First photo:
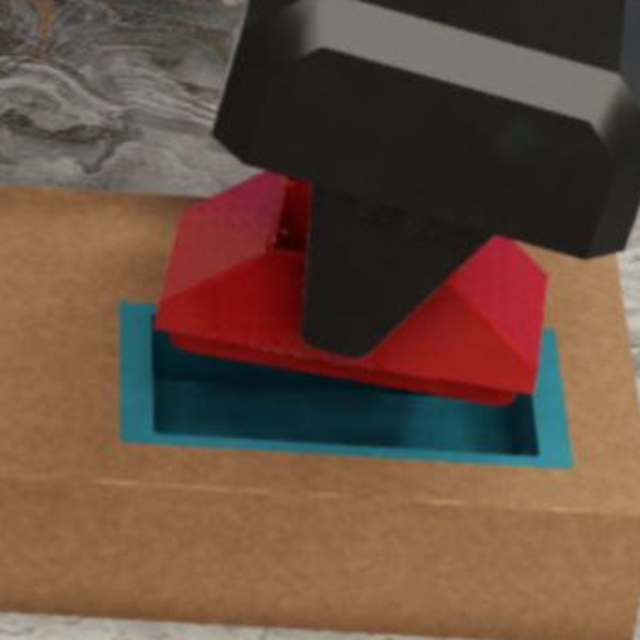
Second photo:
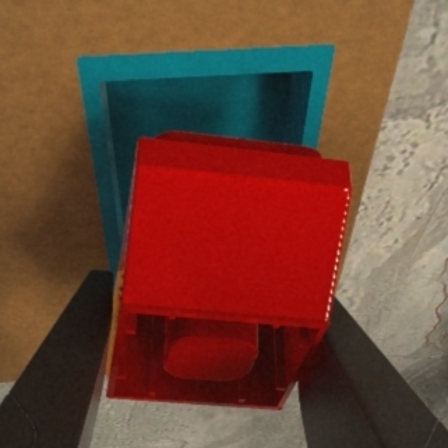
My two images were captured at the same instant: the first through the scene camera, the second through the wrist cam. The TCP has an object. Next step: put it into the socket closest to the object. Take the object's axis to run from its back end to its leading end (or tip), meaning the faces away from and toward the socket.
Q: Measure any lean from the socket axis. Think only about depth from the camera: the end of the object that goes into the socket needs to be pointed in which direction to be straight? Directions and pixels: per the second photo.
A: Toward the camera
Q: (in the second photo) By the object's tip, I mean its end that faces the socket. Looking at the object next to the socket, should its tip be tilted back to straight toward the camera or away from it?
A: Its tip should be tilted back toward the camera.
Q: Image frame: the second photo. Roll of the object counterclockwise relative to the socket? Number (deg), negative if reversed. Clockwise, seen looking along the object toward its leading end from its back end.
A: -9
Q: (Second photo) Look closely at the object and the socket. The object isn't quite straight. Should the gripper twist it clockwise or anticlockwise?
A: anticlockwise
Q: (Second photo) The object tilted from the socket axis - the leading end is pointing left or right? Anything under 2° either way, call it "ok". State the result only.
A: right
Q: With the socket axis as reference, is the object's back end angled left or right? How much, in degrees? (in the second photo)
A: left, 5°
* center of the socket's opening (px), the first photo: (342, 384)
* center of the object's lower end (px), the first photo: (347, 339)
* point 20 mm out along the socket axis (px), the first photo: (356, 290)
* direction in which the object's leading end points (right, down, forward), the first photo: [-0.12, 0.84, 0.53]
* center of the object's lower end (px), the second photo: (210, 243)
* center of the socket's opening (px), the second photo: (205, 198)
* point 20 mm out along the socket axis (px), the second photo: (215, 292)
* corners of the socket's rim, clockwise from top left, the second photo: (98, 81), (313, 70), (280, 281), (127, 291)
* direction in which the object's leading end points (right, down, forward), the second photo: [-0.01, -0.82, 0.57]
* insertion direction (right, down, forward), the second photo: [-0.10, -0.84, 0.54]
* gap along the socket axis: 9.7 mm
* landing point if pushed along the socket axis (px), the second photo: (206, 199)
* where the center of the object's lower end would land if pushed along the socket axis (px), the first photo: (340, 384)
